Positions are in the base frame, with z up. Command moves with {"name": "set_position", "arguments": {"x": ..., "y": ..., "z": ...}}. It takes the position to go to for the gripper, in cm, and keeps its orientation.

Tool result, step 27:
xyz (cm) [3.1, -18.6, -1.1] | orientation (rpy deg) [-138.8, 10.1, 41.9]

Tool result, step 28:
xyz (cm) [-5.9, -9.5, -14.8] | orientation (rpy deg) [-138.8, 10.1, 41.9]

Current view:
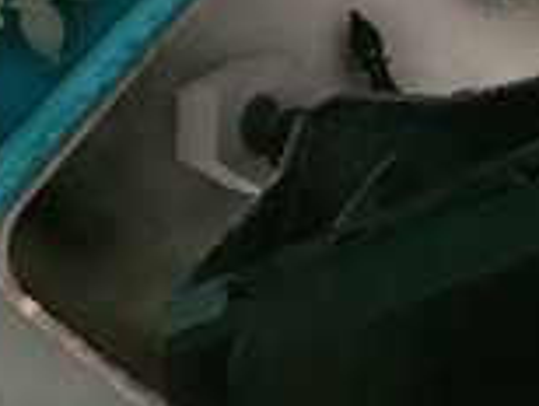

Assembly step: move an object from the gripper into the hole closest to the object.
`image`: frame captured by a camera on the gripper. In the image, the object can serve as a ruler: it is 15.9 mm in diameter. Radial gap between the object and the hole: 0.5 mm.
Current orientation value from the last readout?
[-138.8, 10.1, 41.9]
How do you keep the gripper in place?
{"name": "set_position", "arguments": {"x": -5.9, "y": -9.5, "z": -14.8}}
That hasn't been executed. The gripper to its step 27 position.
{"name": "set_position", "arguments": {"x": 3.1, "y": -18.6, "z": -1.1}}
